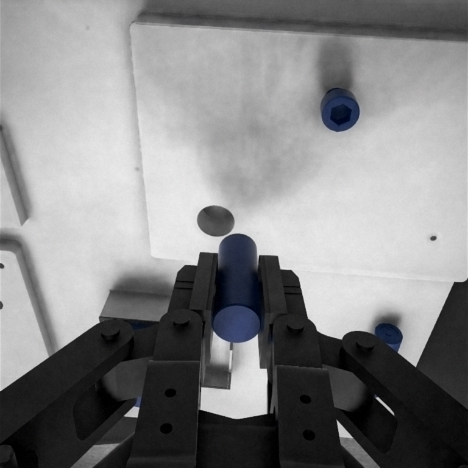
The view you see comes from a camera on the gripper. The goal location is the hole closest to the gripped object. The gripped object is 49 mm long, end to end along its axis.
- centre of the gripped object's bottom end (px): x=237, y=250
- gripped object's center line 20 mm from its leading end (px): x=237, y=275
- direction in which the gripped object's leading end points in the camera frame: [0.01, -0.46, 0.89]
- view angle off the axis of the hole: 36°
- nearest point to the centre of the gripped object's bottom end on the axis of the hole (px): x=211, y=243
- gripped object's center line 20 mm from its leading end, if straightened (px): x=234, y=282
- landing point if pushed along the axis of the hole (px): x=240, y=227
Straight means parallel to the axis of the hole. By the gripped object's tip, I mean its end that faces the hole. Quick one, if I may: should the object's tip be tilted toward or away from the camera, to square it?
Toward
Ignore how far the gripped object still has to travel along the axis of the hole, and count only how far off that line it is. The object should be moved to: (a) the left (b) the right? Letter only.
a
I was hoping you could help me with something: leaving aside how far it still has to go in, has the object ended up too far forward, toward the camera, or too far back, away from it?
back
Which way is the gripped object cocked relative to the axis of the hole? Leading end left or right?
left
